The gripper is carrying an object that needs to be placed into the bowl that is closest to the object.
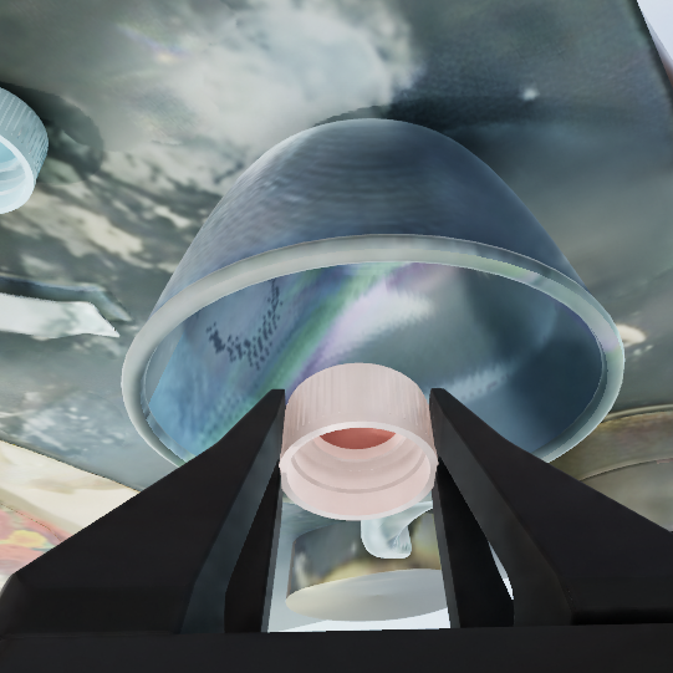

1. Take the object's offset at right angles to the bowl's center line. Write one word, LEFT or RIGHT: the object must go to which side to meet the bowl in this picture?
RIGHT
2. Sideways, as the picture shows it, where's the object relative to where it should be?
Too far left
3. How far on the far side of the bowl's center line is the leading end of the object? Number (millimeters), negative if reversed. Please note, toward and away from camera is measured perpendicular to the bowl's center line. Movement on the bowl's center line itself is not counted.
-8
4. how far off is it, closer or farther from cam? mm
closer, 8 mm
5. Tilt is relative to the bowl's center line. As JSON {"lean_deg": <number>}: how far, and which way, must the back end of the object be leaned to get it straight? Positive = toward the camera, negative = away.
{"lean_deg": -11}
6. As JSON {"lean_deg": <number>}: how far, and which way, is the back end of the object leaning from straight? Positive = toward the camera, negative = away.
{"lean_deg": 11}
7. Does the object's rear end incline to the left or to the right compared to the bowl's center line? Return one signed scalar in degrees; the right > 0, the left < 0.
0
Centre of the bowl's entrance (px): (376,413)
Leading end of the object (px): (357,409)
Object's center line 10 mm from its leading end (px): (358,448)
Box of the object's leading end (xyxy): [287, 360, 426, 453]
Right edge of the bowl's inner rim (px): (602,401)
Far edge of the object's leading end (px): (359,453)
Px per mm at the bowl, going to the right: 4.4
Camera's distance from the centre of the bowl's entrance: 15.8 cm
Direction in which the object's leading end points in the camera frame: [-0.04, -0.57, 0.82]
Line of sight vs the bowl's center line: 62 degrees
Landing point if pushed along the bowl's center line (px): (356,397)
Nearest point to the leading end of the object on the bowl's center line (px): (377,425)
